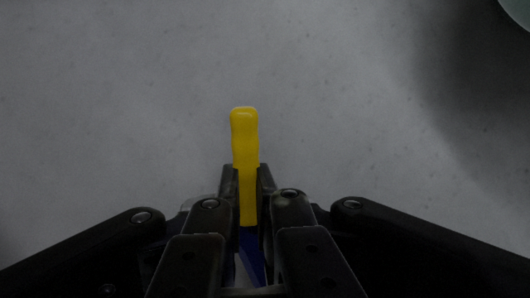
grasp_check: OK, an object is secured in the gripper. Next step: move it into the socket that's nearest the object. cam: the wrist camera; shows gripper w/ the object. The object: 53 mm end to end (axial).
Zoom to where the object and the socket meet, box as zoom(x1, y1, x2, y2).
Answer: zoom(190, 110, 340, 260)
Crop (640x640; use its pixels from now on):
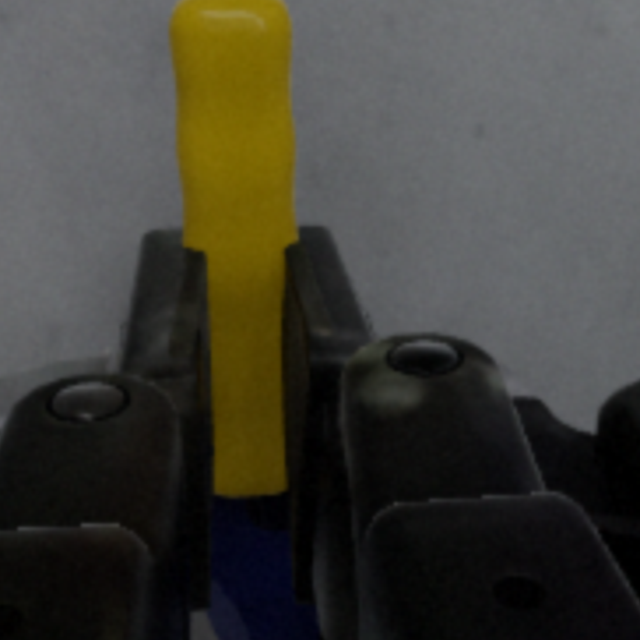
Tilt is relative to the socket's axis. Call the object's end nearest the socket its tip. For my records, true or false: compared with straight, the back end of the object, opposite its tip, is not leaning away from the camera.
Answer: False
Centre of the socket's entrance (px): (312, 470)
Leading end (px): (252, 477)
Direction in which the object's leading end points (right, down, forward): [0.03, 0.95, 0.30]
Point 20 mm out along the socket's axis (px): (259, 329)
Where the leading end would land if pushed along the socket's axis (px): (256, 487)
